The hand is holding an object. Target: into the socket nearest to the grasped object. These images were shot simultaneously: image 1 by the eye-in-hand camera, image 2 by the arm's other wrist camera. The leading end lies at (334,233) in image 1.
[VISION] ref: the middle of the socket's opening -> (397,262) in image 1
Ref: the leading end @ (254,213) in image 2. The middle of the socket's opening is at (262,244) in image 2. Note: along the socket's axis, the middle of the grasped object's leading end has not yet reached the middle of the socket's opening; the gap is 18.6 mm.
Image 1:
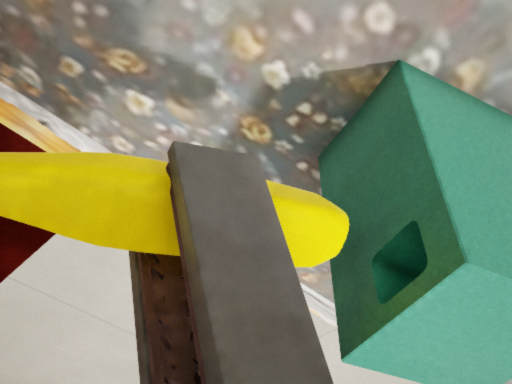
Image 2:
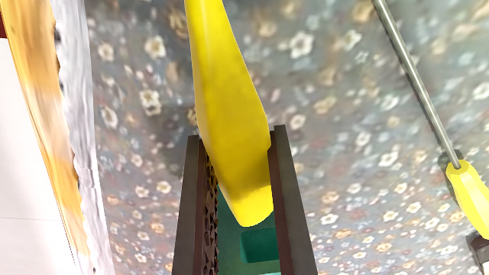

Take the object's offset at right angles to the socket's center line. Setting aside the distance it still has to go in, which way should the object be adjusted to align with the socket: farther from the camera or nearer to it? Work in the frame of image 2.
Nearer
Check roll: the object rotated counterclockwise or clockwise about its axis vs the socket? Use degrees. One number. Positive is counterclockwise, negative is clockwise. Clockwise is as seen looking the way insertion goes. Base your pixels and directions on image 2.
25
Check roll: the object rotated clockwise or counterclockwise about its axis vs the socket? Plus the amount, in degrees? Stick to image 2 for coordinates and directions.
25° counterclockwise
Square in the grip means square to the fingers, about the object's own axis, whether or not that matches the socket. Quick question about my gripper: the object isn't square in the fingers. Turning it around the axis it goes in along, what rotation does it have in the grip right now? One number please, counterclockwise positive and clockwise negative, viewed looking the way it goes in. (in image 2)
27°
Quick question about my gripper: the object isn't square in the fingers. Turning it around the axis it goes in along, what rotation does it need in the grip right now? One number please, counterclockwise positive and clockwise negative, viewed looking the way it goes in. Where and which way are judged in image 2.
-27°
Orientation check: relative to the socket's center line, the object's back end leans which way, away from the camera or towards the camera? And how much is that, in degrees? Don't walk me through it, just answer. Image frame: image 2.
13° towards
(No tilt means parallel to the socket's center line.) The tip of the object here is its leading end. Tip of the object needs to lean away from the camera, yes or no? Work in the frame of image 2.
No
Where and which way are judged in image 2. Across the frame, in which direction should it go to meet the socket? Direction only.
right
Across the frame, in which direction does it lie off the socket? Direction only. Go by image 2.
left
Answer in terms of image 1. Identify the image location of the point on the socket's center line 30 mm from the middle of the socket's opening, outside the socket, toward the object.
(299,228)
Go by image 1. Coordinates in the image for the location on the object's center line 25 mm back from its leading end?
(250,220)
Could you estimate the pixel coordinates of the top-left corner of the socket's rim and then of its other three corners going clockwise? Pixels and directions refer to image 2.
(239,231), (281,226), (287,258), (240,264)
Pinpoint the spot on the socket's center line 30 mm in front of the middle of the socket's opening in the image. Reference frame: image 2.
(254,202)
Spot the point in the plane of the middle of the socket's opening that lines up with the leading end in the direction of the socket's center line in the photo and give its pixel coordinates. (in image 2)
(258,237)
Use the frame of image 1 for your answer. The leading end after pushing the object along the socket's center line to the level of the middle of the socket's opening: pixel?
(392,253)
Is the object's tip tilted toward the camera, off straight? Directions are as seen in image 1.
No.
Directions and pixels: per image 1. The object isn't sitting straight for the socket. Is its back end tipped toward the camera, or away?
Toward
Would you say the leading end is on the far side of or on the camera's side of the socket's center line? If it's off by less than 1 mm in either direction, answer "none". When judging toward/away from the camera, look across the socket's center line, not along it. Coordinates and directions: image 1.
Far side
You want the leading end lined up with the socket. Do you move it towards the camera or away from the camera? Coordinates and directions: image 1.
Towards
